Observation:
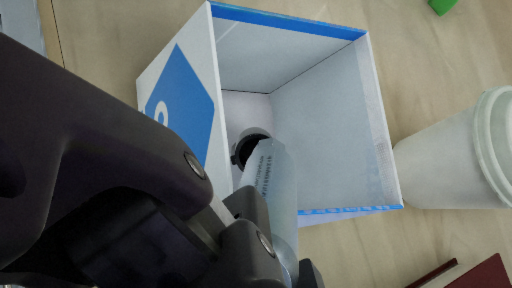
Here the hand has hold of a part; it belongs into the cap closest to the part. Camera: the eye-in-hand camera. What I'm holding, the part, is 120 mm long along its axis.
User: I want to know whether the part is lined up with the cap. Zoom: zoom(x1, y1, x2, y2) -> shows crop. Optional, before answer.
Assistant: zoom(190, 100, 310, 220)
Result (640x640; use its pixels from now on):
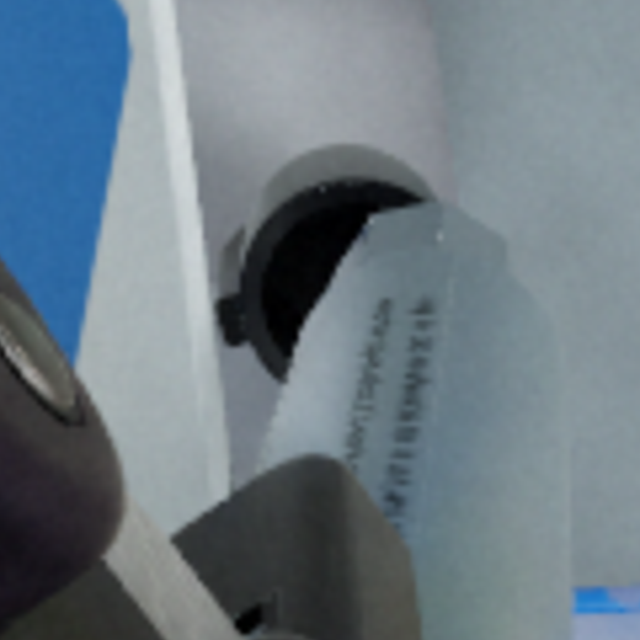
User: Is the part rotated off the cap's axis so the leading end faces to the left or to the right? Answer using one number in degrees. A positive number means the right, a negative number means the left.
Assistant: 6
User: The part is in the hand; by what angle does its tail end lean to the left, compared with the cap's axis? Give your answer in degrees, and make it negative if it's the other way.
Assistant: 6
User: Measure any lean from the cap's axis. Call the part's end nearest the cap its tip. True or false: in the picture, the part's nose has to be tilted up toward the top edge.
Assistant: False
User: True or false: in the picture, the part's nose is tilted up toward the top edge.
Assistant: True
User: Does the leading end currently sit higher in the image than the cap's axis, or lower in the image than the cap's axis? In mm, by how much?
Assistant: 4.1 mm higher
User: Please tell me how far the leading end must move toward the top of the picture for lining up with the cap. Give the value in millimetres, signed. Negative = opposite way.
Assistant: -4.1
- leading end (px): (427, 290)
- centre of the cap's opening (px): (355, 295)
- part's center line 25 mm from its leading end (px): (413, 372)
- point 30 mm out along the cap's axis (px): (367, 360)
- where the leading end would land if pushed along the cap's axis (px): (414, 252)
